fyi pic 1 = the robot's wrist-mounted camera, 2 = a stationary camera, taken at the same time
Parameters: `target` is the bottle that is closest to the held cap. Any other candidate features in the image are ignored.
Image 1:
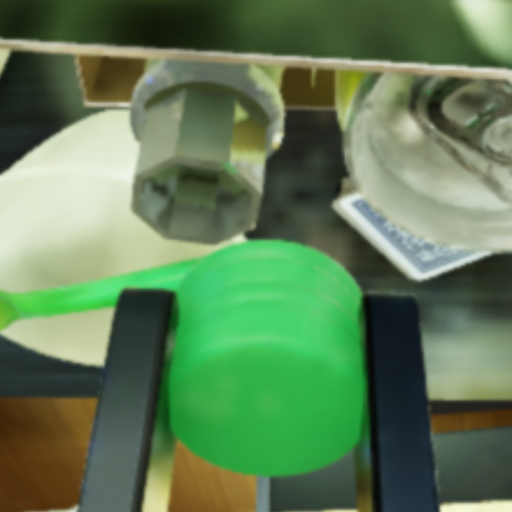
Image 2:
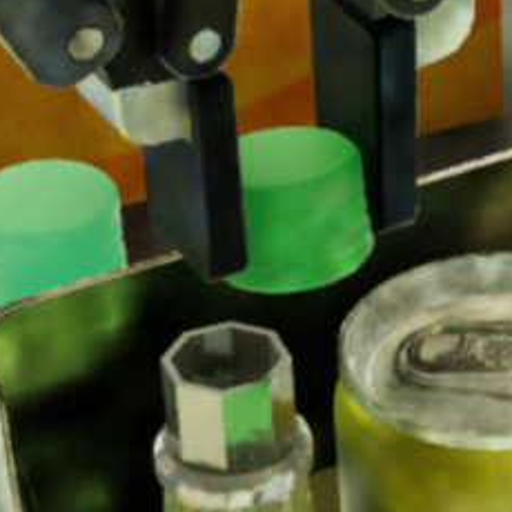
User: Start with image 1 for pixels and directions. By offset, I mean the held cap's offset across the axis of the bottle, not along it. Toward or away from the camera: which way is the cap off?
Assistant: Away from the camera

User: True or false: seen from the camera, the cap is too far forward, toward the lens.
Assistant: False

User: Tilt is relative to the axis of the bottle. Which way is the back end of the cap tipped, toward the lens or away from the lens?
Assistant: Toward the lens

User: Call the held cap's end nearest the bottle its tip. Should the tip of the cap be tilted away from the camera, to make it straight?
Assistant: No

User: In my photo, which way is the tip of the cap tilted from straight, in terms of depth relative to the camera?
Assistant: Away from the camera

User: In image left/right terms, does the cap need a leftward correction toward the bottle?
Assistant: Yes
